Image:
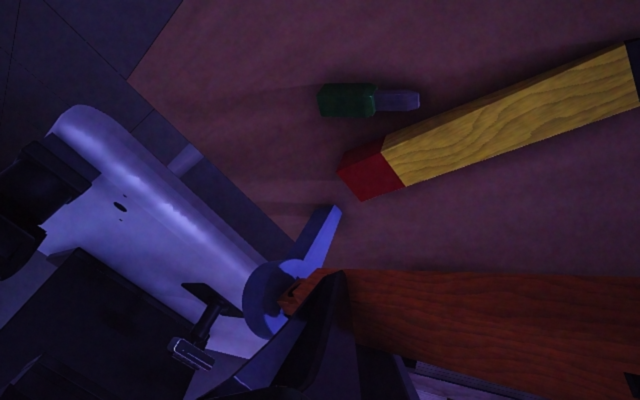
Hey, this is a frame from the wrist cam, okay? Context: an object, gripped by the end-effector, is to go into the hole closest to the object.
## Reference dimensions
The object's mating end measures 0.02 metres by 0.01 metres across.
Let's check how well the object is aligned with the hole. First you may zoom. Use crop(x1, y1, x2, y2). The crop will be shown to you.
crop(210, 220, 390, 400)
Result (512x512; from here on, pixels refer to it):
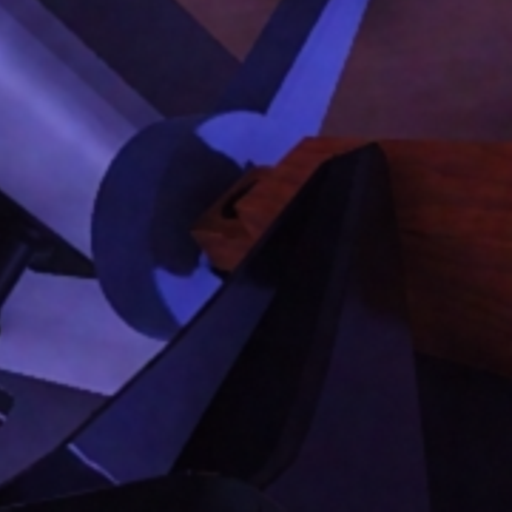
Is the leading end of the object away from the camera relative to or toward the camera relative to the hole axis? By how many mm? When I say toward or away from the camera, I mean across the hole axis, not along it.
Toward, 6 mm
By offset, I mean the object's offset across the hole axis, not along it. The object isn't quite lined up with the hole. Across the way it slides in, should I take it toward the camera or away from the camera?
away
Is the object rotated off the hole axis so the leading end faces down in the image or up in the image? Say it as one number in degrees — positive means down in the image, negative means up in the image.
-4
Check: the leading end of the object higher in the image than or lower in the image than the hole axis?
Higher
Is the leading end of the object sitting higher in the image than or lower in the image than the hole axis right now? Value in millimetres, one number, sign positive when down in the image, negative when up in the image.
-3
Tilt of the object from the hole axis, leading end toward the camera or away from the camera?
Away
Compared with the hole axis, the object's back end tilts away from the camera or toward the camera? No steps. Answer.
Toward
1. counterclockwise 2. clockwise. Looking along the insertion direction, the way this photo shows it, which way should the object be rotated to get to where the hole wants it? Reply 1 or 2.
1
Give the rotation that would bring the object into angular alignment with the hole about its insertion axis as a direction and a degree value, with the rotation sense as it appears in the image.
anticlockwise 18 deg
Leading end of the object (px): (230, 214)
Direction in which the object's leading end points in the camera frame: [-0.59, 0.15, 0.79]
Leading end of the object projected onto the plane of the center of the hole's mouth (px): (224, 214)
